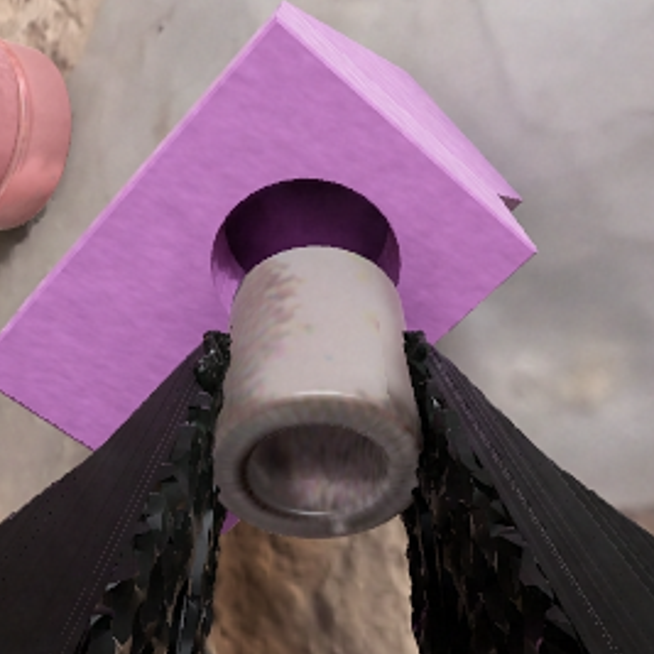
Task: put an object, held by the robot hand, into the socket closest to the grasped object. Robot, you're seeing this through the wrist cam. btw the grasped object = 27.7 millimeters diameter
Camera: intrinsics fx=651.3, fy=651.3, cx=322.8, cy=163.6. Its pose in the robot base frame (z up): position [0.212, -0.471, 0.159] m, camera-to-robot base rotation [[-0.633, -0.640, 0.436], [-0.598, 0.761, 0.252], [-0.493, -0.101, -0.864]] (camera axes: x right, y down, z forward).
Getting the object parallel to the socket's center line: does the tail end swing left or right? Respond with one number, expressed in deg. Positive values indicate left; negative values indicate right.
0
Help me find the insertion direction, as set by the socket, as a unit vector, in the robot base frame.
[0.63, 0.00, -0.78]
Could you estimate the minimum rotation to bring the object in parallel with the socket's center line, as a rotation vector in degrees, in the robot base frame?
[6, 6, 5]
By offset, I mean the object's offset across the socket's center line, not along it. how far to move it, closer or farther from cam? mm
closer, 5.2 mm
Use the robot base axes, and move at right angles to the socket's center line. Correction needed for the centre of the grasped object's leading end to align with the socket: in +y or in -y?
-y
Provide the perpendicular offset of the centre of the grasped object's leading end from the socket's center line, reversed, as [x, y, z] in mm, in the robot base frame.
[3.5, -3.2, 2.8]
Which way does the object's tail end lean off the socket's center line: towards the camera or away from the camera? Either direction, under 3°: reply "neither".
away
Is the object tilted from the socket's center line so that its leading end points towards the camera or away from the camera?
towards
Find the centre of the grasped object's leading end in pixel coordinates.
(316, 313)
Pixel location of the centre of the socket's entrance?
(305, 267)
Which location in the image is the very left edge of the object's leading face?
(230, 313)
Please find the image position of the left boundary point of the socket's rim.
(210, 267)
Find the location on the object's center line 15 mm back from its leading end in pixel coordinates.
(316, 384)
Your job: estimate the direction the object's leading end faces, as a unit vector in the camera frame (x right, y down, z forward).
[-0.01, -0.48, 0.88]
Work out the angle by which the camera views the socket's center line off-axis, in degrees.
28
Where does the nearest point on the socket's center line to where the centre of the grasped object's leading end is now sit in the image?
(305, 285)
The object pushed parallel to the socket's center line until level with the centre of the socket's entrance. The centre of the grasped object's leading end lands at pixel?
(316, 294)
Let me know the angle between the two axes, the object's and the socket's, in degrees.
9
